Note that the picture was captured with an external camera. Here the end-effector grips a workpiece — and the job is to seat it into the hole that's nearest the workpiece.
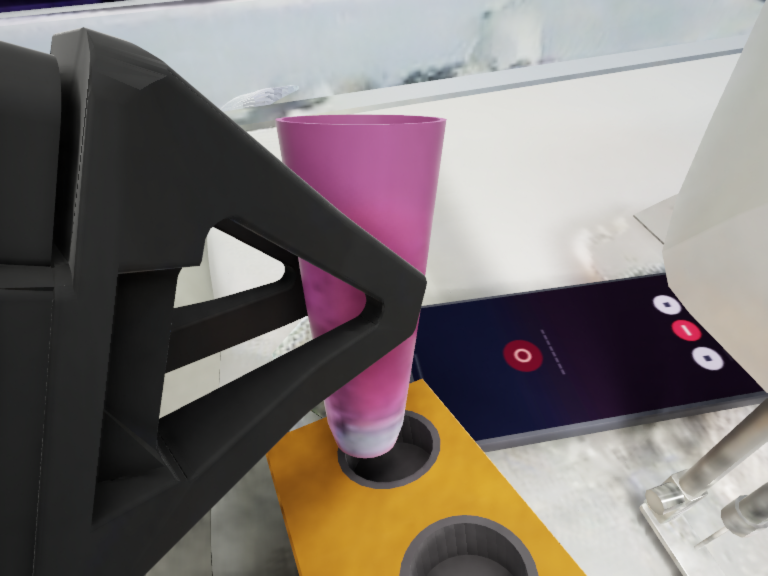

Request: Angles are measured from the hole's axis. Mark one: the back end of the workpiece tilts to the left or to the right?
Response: right

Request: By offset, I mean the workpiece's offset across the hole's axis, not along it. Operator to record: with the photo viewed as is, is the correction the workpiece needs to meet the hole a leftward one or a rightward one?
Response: Rightward

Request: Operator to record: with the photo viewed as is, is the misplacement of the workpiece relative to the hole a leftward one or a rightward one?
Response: Leftward

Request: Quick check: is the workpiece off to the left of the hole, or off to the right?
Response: It's off to the left.

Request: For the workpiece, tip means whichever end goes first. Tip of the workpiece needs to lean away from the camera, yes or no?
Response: Yes

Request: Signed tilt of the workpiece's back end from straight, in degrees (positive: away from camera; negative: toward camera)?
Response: +4°

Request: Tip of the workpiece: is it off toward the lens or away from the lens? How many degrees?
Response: Toward the lens, 4°
